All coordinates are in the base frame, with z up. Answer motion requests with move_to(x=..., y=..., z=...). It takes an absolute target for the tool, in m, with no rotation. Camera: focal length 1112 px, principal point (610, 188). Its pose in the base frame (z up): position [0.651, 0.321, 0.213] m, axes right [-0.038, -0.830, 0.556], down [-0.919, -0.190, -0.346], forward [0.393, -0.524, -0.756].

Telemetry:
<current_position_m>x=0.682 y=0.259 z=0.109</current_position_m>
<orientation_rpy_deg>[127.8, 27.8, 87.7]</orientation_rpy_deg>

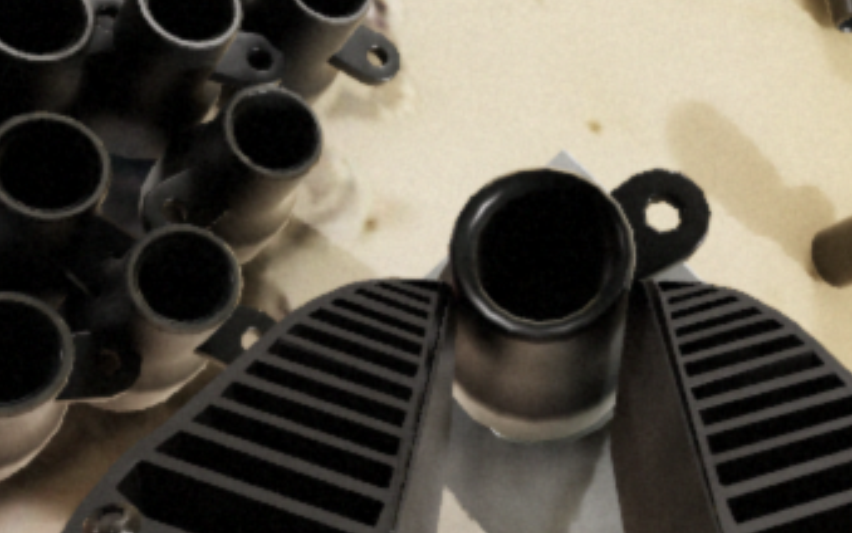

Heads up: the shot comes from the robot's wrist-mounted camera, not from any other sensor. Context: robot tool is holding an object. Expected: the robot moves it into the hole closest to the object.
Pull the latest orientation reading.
[127.8, 27.8, 87.7]
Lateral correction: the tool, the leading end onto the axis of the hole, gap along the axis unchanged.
move_to(x=0.683, y=0.259, z=0.109)
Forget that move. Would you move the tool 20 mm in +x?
move_to(x=0.702, y=0.259, z=0.109)
